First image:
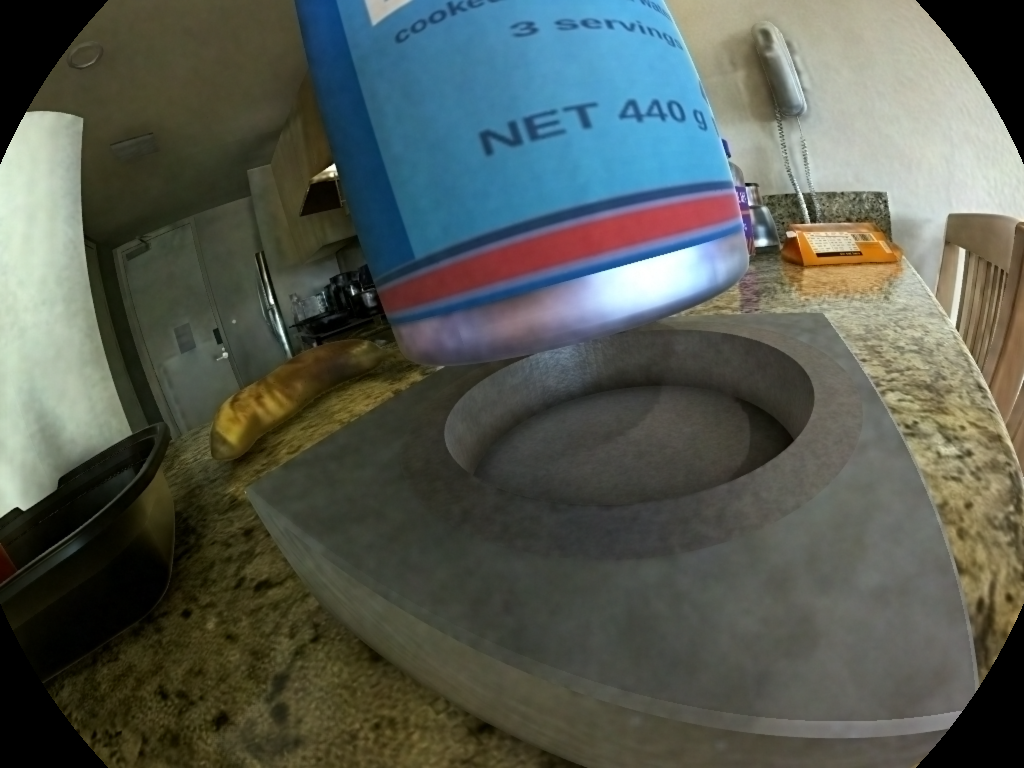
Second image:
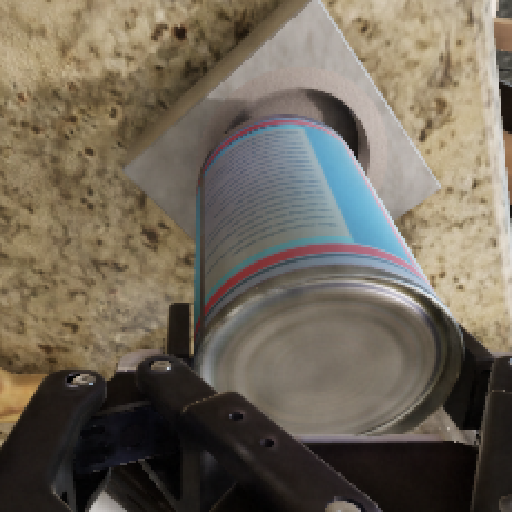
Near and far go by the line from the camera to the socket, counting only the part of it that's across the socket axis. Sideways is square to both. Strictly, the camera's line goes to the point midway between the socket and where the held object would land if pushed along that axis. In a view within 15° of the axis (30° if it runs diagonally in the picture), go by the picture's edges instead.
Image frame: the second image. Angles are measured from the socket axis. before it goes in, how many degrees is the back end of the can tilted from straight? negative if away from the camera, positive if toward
-3°
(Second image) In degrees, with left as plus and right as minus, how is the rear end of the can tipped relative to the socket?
+3°
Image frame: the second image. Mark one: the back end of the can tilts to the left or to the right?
left
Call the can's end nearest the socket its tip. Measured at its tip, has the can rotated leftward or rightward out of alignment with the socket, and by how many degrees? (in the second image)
Rightward, 3°
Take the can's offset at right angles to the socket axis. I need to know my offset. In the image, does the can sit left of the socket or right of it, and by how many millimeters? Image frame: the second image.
Left of it, 10.6 mm
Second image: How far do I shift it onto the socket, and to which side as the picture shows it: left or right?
10.6 mm to the right
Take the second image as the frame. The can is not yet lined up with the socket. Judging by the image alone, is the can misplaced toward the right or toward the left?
Toward the left
